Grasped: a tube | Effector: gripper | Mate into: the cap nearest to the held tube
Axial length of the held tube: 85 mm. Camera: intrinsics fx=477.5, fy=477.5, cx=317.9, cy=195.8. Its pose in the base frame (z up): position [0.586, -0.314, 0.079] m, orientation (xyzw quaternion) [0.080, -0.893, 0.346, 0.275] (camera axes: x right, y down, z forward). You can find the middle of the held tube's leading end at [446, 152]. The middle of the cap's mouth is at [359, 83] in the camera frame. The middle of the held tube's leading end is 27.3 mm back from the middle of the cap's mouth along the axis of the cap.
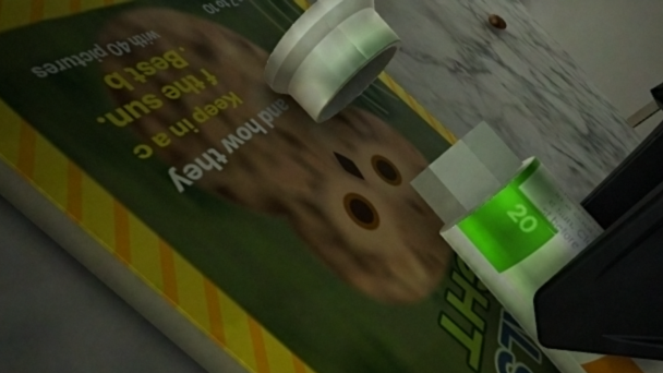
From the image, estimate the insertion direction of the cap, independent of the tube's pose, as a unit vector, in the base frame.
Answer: [0.78, -0.62, 0.03]
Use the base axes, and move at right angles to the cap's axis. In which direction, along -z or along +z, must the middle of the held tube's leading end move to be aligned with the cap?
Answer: -z
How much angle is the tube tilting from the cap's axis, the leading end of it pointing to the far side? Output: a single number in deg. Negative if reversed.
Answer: 4
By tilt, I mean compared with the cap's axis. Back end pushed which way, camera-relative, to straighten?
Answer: Away from the camera.
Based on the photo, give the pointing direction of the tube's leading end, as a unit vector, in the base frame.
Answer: [0.73, -0.68, 0.01]
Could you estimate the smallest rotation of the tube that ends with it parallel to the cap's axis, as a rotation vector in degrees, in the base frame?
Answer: [-1, -1, 4]
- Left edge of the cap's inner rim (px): [322, 118]
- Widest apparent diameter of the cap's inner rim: 103 px
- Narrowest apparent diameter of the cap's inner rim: 17 px
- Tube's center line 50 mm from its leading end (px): [590, 312]
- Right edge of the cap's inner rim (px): [397, 46]
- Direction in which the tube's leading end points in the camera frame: [-0.64, -0.76, 0.12]
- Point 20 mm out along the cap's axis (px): [412, 142]
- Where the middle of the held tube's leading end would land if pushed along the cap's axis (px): [371, 70]
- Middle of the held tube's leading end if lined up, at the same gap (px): [432, 163]
